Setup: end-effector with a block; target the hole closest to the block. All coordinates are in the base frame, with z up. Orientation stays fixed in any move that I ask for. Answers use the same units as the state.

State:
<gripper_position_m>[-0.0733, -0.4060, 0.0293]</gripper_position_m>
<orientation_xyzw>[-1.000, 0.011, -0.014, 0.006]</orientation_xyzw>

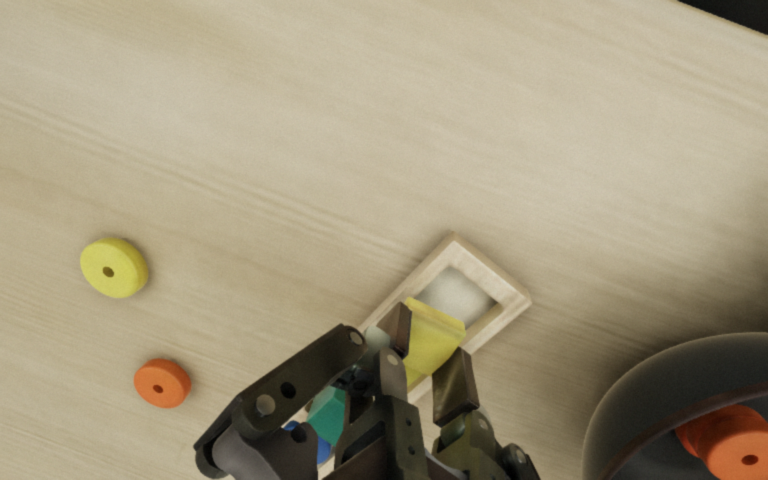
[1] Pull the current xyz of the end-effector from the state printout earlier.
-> [-0.0733, -0.4060, 0.0293]
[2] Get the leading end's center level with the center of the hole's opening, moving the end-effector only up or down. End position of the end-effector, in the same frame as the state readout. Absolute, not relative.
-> [-0.0733, -0.4060, 0.0195]
